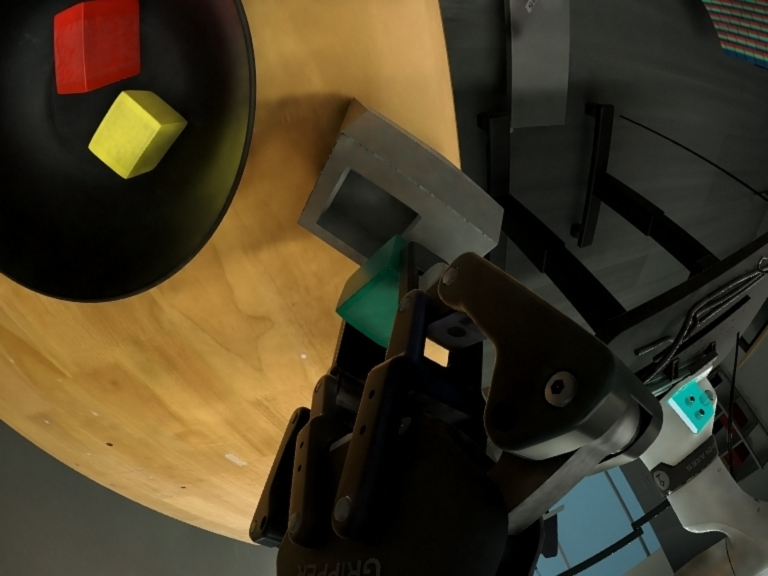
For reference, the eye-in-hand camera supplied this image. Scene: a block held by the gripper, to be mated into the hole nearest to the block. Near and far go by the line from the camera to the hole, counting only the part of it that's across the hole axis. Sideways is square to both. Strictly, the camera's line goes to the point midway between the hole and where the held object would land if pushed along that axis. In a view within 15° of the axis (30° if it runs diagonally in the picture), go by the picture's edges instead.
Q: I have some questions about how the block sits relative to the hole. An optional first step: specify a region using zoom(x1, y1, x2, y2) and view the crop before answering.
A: zoom(240, 160, 500, 420)
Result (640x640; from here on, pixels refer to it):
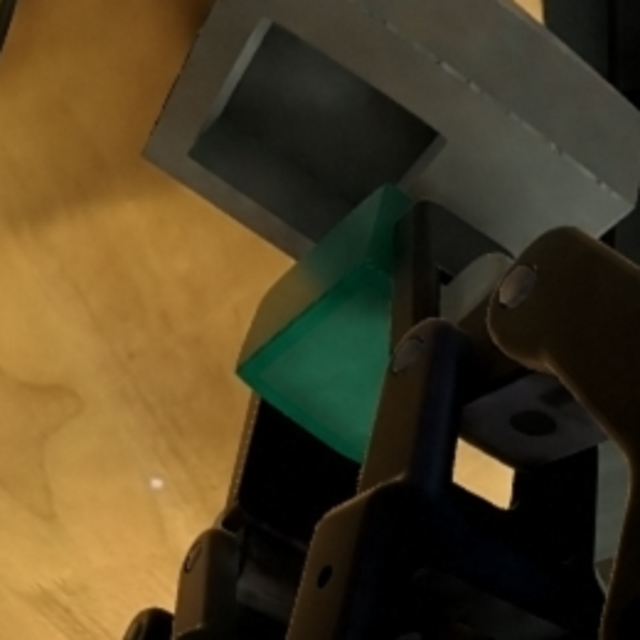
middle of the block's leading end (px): (389, 295)
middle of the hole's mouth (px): (307, 148)
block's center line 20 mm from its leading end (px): (380, 360)
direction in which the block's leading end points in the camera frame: [0.11, -0.56, 0.82]
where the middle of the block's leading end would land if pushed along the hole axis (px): (400, 271)
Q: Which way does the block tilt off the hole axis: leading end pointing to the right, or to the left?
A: left
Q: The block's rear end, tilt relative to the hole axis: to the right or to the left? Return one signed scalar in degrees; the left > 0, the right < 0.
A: -7
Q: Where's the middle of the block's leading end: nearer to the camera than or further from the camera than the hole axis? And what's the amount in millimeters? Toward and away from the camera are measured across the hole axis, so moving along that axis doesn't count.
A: further, 16.0 mm
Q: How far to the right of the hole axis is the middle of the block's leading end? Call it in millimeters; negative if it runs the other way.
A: 25.6
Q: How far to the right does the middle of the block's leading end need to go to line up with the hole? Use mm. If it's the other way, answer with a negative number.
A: -25.6
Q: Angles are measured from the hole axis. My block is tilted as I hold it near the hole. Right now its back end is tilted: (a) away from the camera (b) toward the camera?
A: b
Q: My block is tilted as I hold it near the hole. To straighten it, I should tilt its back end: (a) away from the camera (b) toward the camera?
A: a
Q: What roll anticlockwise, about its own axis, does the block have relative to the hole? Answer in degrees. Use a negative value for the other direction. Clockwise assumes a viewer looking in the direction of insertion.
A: -11
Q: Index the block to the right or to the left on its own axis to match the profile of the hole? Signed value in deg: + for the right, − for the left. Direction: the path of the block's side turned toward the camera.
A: -11
